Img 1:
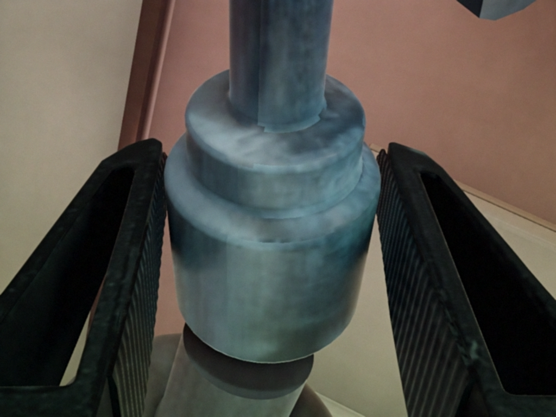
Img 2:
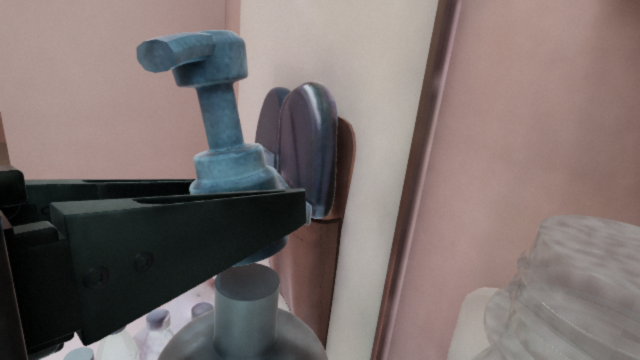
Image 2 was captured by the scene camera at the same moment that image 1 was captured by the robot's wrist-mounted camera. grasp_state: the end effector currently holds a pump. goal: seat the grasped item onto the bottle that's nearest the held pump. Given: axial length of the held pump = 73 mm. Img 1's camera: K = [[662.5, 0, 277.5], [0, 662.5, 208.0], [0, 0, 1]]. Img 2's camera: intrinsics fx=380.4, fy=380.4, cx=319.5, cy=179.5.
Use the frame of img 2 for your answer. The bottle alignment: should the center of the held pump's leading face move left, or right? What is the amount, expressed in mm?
Right, 0.3 mm
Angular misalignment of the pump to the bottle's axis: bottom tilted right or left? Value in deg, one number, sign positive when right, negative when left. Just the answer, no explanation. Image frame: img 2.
13
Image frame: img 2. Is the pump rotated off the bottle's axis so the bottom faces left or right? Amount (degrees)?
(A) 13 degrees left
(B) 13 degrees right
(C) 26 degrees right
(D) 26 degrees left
B
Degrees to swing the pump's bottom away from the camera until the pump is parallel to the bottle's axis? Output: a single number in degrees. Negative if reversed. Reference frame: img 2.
8
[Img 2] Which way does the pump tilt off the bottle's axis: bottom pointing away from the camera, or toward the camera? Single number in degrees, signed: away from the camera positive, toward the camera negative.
-8
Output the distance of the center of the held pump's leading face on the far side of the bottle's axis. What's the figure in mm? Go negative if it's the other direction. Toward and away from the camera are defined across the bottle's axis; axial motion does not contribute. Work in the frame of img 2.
0.5
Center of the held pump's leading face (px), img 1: [267, 287]
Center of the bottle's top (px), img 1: [249, 342]
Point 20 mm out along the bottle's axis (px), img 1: [281, 260]
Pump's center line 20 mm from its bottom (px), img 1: [271, 197]
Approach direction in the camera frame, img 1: [-0.27, 0.76, 0.59]
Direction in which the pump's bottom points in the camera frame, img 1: [-0.04, 0.72, 0.70]
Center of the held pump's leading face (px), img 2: [248, 247]
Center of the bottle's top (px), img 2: [247, 280]
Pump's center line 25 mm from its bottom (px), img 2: [234, 180]
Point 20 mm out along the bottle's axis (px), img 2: [249, 232]
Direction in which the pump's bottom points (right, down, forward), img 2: [0.14, 0.96, 0.25]
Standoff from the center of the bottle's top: 13.7 mm
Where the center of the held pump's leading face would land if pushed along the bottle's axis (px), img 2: [246, 279]
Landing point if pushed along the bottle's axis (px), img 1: [246, 341]
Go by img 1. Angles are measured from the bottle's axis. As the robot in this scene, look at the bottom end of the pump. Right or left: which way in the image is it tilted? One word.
right
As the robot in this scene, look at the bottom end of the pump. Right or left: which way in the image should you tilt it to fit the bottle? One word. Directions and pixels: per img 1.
left
